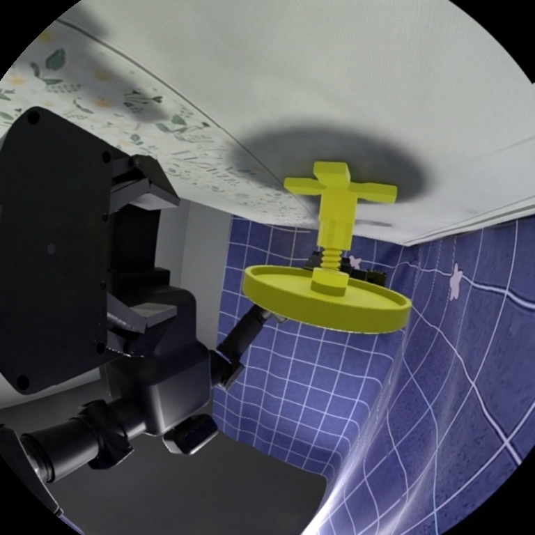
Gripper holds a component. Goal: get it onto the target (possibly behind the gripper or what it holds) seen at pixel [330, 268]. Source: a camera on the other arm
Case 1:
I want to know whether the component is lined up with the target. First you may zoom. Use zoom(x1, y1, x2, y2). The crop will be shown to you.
zoom(270, 230, 370, 330)
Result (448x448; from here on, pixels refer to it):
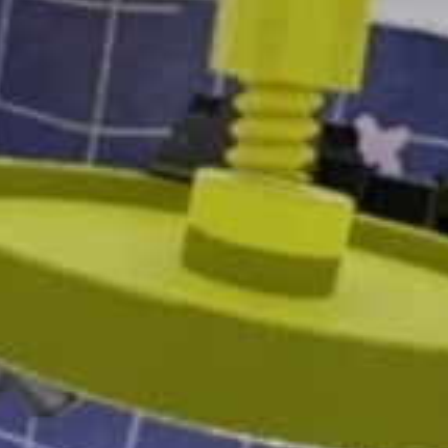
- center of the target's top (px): (270, 173)
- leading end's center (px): (275, 185)
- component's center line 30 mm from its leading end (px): (252, 298)
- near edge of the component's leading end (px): (274, 193)
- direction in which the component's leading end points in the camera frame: [0.16, -0.98, -0.13]
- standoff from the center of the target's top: 3 mm
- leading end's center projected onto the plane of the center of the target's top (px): (277, 174)

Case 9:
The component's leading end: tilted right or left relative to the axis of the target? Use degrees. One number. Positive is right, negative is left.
2
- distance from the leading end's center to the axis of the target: 2 mm
